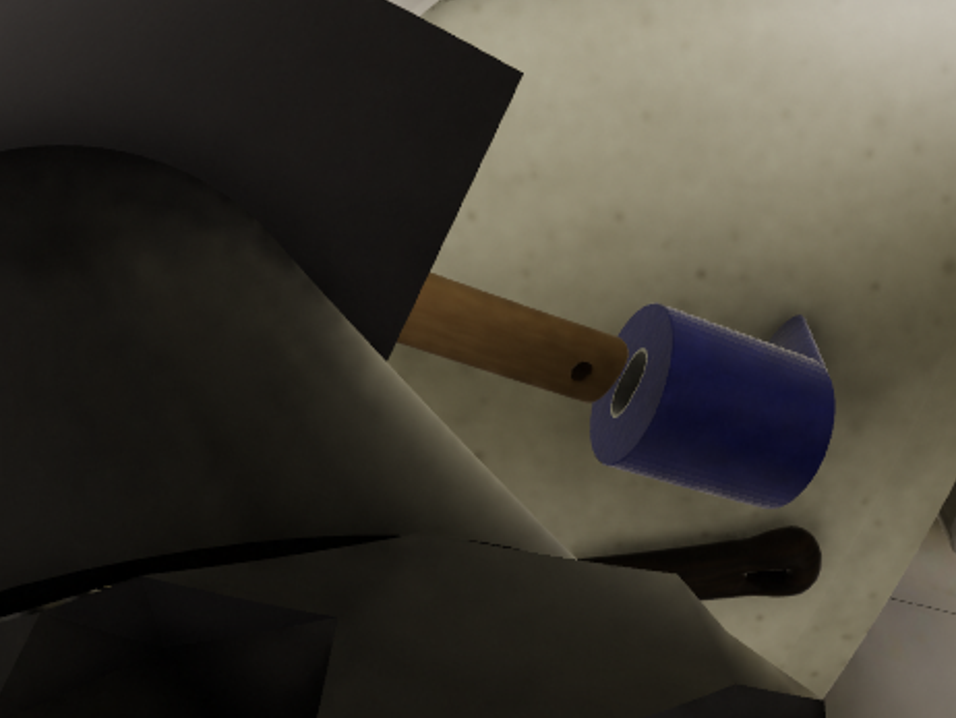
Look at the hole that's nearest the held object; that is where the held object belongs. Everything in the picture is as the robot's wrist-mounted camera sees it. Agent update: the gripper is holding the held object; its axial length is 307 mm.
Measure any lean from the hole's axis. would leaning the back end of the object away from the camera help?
yes

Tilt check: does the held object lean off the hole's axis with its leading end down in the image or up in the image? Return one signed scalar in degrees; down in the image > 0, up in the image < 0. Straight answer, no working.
-1

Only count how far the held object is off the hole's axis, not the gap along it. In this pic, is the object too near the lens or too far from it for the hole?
Too near

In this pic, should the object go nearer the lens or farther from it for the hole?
Farther

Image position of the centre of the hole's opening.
(628, 383)

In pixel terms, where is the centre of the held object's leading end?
(613, 373)

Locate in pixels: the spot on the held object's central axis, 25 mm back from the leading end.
(545, 351)

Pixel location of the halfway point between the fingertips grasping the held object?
(22, 159)

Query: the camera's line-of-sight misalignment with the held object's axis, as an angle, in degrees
49

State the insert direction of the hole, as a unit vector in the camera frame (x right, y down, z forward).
[0.93, 0.34, 0.12]

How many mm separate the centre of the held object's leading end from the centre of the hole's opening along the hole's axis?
13.2 mm

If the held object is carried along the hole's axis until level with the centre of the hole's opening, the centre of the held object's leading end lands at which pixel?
(653, 387)
